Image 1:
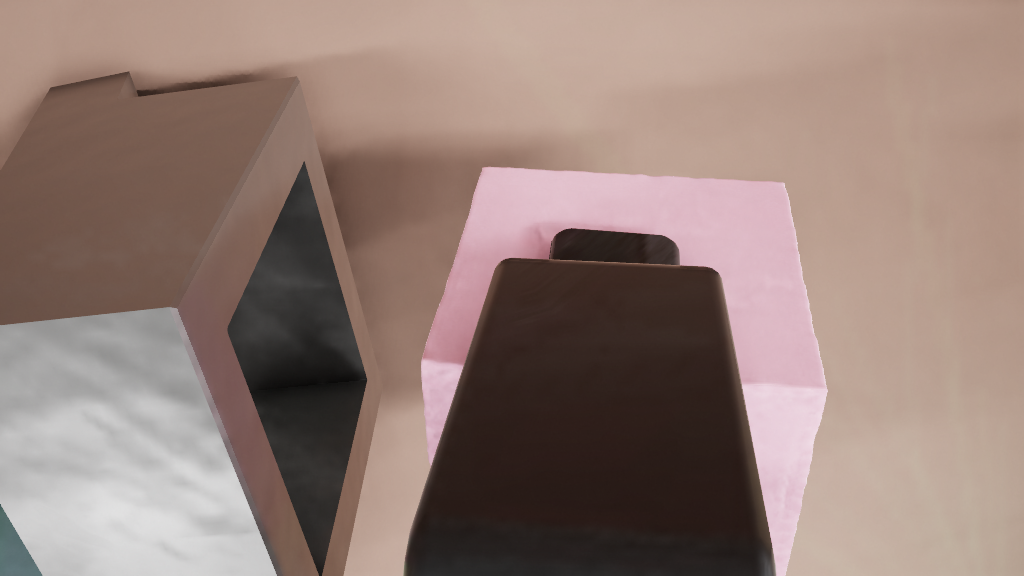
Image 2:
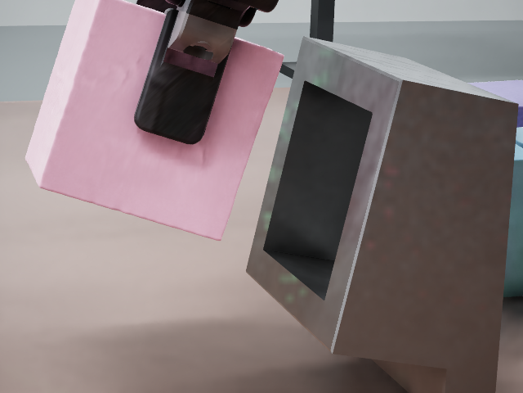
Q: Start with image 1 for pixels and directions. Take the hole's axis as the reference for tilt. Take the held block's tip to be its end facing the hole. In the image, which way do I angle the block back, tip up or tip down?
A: Tip down

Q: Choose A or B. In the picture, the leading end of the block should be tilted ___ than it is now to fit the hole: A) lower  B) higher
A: A

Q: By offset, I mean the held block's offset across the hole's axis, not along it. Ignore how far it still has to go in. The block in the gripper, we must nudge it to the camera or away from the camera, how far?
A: Away from the camera, 10.0 mm.

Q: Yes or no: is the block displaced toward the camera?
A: Yes

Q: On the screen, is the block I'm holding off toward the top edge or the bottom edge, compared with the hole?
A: bottom
